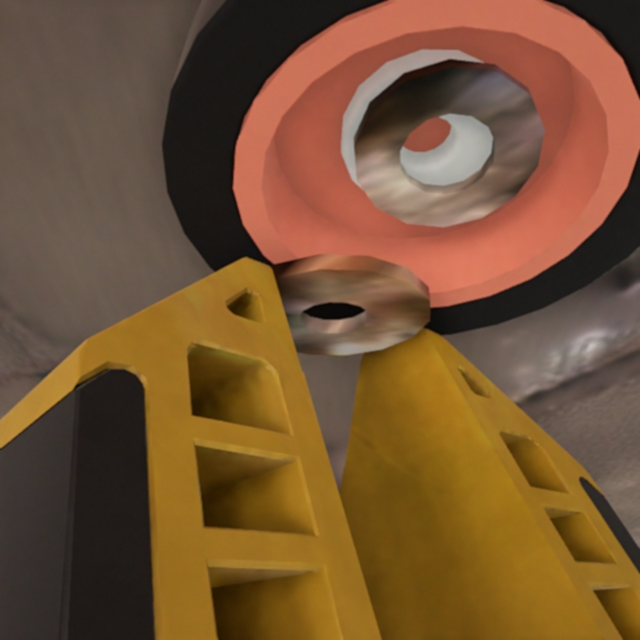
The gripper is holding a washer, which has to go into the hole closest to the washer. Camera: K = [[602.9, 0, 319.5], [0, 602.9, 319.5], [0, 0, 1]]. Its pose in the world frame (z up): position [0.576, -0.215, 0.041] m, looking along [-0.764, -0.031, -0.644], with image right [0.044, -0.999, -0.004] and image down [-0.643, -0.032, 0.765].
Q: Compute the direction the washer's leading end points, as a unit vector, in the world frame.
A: [0.25, 0.03, -0.97]
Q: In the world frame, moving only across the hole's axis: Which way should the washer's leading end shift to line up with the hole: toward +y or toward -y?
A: -y
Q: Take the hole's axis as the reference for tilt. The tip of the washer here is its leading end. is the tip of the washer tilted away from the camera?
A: no
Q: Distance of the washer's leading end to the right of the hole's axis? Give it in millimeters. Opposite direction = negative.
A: -15.1
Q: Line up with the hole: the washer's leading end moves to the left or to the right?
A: Right
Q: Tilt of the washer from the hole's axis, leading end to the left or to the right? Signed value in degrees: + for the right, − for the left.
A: 1
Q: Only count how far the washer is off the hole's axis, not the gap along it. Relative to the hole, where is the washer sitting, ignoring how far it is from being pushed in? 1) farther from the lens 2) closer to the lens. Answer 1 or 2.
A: 1
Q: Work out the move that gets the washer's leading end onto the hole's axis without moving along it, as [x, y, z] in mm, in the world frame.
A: [19.7, -11.7, 0.0]
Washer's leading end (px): (334,304)
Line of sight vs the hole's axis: 39 degrees
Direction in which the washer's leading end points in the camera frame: [-0.02, -0.90, 0.43]
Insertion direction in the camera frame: [0.00, -0.76, 0.64]
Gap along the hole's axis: 4.2 mm
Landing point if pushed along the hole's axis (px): (333,285)
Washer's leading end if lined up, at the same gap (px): (432,208)
